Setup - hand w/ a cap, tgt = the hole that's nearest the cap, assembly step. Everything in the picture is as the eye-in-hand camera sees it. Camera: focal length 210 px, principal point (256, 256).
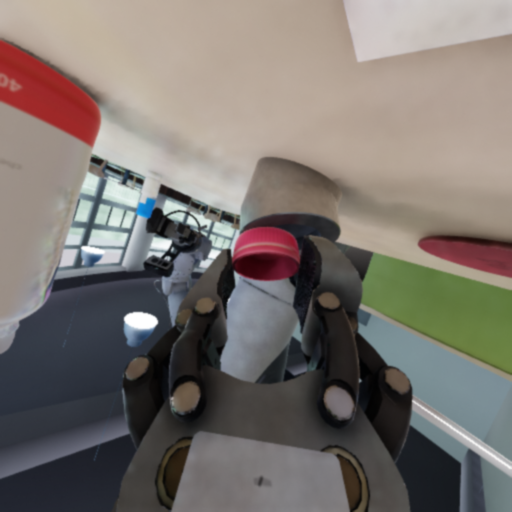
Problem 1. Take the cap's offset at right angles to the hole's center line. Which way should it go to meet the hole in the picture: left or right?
Right

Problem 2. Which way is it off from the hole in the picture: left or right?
Left

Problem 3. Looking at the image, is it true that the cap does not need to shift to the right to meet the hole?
No

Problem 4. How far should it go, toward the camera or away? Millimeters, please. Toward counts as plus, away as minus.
-4.6 mm

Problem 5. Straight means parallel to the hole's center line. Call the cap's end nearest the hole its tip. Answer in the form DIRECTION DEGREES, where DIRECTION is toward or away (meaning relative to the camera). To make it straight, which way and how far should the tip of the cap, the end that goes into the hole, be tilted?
toward 8
